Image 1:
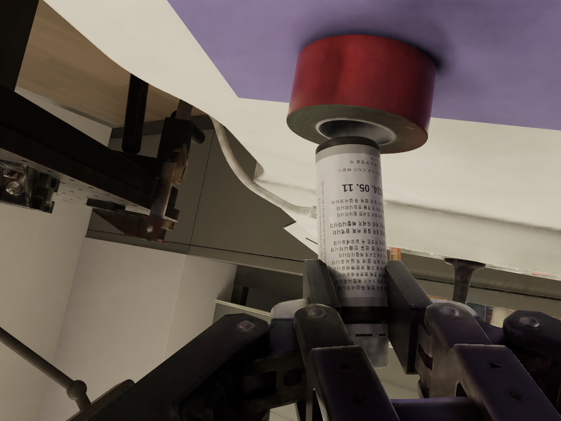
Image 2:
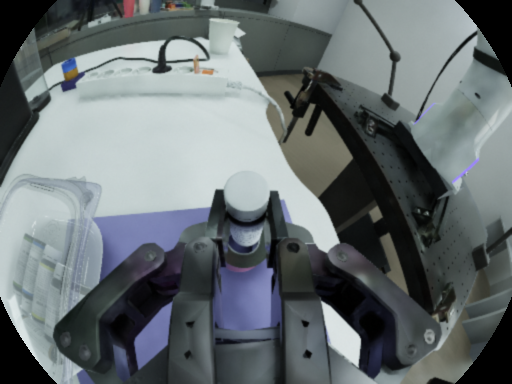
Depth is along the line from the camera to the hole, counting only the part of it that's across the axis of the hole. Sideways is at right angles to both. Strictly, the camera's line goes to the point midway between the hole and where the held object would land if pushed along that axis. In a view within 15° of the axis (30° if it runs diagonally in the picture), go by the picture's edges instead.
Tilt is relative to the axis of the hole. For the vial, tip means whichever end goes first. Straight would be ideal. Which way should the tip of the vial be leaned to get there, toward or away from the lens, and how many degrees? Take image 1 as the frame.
Toward the lens, 5°

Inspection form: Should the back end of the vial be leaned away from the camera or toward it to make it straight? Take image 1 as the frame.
The back end should be leaned 5° away from the camera.

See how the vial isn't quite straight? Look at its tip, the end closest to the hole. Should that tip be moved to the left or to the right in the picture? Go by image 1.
Right

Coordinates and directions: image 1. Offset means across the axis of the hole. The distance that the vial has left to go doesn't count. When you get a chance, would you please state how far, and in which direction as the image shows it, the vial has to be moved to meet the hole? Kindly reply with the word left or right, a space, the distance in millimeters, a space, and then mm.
right 2.2 mm

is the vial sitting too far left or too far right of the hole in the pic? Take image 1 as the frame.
too far left

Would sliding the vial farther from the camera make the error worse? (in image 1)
Yes

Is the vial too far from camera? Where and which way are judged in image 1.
Yes
